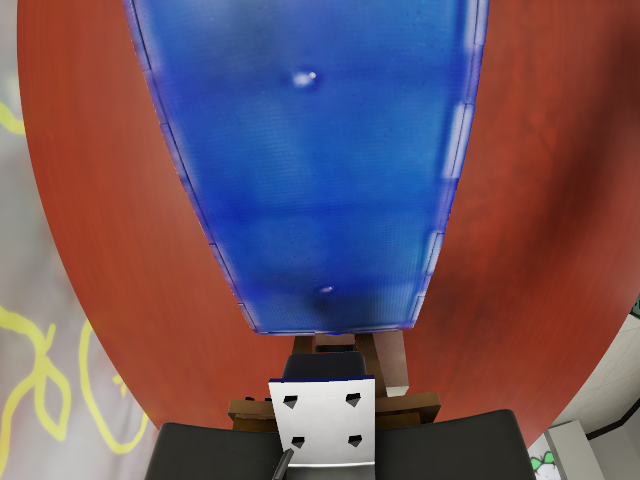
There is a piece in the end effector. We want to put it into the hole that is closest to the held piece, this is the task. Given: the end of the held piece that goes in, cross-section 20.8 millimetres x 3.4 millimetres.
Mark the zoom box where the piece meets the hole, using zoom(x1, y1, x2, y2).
zoom(260, 230, 410, 380)
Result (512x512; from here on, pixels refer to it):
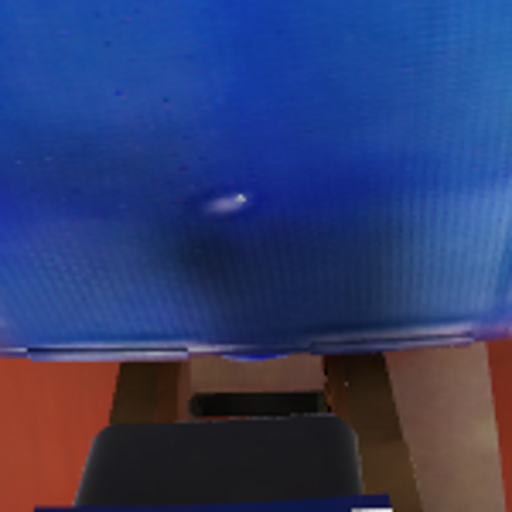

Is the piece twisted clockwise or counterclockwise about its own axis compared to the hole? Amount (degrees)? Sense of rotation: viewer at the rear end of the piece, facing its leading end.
1° counterclockwise

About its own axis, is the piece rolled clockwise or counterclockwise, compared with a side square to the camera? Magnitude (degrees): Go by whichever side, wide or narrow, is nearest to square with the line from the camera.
2° clockwise

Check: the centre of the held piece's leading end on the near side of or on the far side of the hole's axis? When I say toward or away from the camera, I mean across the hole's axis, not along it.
far side

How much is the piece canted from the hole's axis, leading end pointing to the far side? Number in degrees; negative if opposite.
+1

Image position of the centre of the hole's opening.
(260, 404)

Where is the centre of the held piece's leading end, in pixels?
(256, 353)

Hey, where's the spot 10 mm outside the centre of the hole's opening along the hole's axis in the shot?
(258, 379)

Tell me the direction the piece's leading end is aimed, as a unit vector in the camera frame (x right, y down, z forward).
[0.07, 0.69, 0.72]

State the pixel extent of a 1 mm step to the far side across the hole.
5.2

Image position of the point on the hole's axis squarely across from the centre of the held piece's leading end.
(257, 363)

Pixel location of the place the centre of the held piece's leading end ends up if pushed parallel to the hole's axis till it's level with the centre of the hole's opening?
(259, 395)
